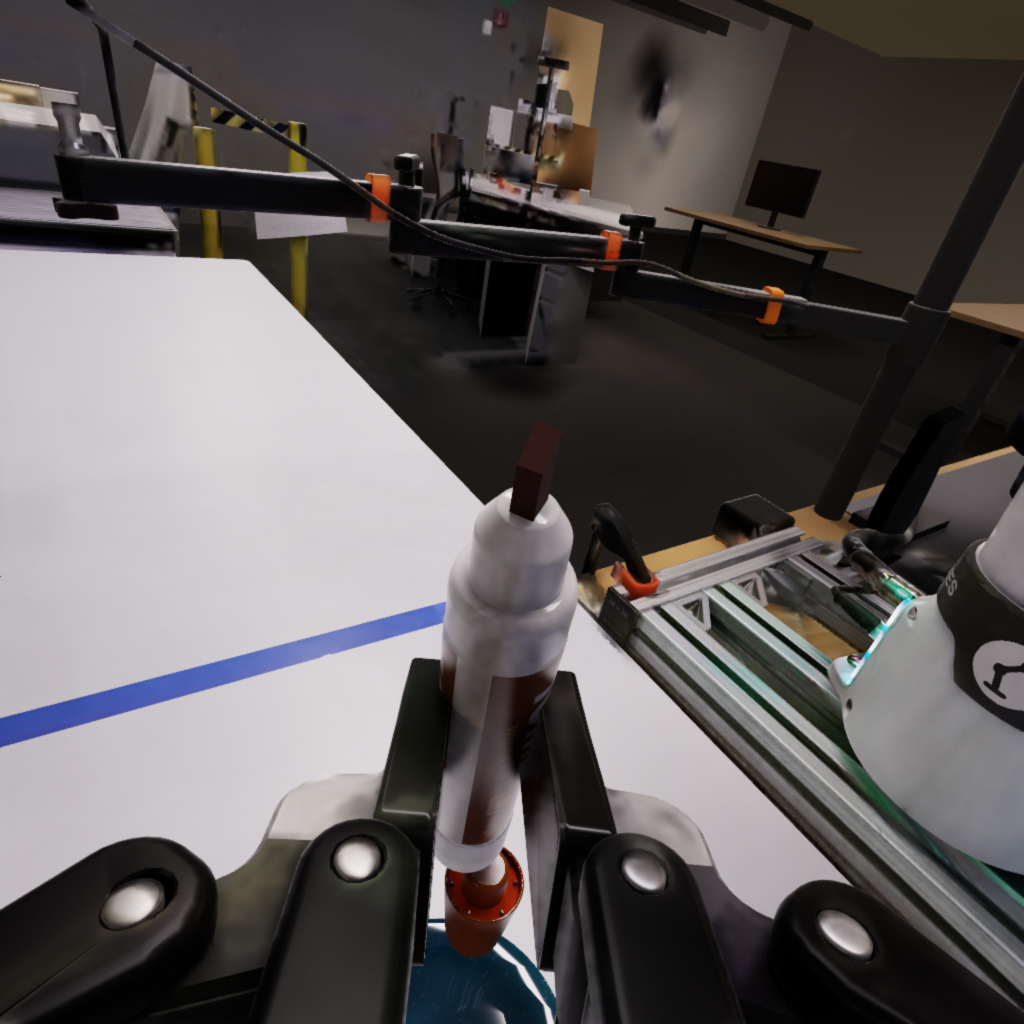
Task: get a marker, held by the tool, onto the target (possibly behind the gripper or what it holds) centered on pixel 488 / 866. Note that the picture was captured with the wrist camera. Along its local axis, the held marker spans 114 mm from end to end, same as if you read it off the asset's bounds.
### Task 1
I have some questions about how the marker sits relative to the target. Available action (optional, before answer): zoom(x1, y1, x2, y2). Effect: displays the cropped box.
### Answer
zoom(340, 700, 590, 950)
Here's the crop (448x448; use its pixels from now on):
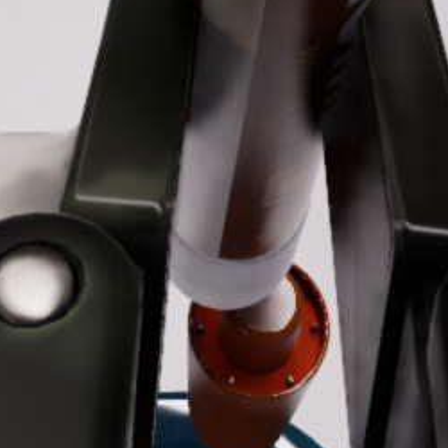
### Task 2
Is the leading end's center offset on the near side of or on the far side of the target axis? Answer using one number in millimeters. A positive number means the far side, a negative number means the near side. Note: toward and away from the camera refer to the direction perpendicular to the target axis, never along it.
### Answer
+2.9
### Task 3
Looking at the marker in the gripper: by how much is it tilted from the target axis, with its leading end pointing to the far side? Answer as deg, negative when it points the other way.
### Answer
+12.5
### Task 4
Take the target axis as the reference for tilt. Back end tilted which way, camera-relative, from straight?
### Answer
Toward the camera.
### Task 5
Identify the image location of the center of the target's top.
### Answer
(265, 299)
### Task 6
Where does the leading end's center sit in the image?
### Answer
(227, 232)
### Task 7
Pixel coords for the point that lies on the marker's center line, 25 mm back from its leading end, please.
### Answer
(242, 153)
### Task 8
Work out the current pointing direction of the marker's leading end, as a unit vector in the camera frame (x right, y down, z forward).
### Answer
[-0.12, 0.71, 0.69]
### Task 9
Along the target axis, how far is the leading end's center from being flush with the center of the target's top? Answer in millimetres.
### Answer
7.4 mm
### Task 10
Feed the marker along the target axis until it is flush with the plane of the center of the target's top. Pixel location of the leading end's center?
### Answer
(220, 264)
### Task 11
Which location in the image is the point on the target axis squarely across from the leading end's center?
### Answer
(273, 267)
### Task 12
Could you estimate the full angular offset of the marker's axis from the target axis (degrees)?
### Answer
12.5
